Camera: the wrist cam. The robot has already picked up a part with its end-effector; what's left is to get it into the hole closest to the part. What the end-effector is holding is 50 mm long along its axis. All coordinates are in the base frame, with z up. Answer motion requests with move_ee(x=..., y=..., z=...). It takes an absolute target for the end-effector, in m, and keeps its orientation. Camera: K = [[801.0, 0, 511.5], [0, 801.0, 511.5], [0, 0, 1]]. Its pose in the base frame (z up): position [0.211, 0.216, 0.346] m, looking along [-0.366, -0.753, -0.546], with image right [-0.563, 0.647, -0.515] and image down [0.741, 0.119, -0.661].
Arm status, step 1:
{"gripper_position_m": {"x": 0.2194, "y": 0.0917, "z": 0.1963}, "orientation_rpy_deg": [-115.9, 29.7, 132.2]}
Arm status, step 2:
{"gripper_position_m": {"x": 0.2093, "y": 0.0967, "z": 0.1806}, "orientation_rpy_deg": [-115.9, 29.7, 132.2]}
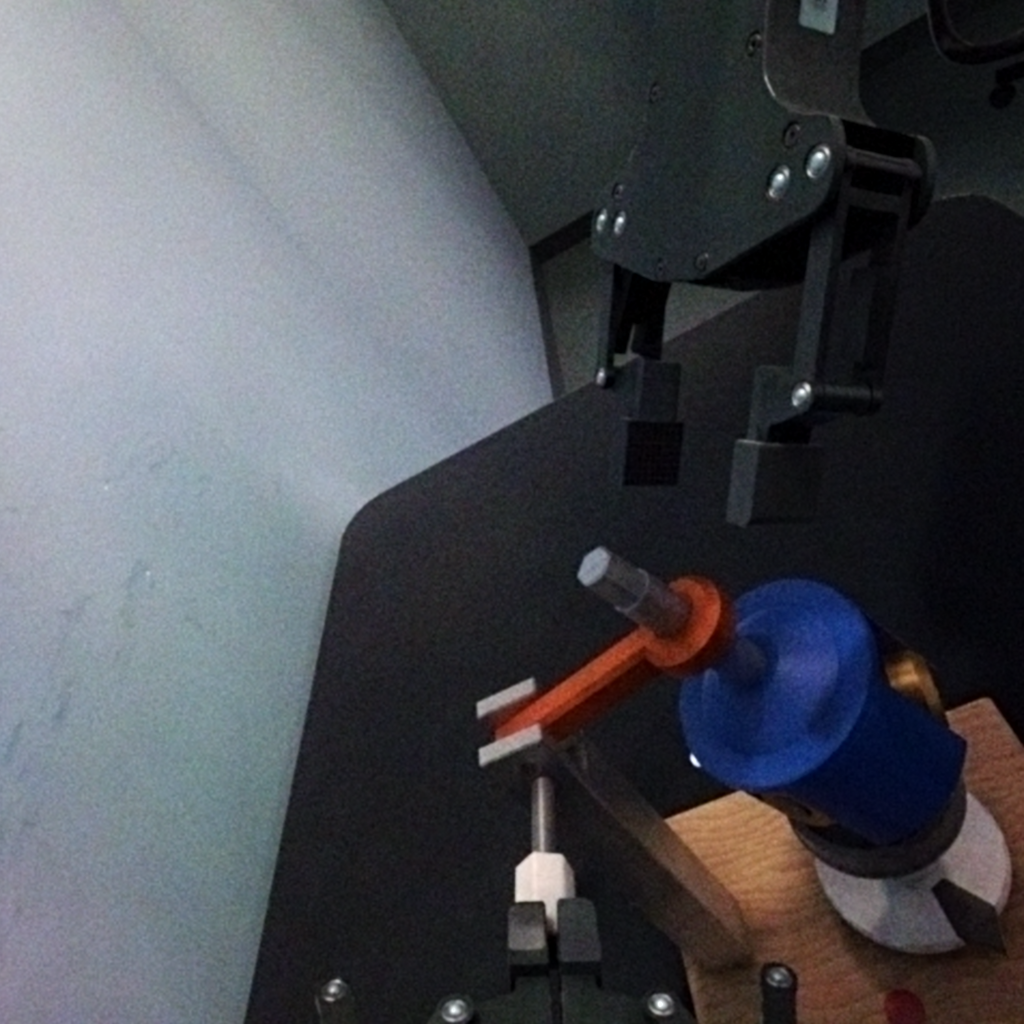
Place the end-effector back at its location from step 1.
move_ee(x=0.2194, y=0.0917, z=0.1963)

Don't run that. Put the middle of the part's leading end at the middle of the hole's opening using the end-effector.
move_ee(x=0.2089, y=0.0926, z=0.1839)

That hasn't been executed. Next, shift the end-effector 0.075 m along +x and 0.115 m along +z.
move_ee(x=0.2843, y=0.0967, z=0.2956)
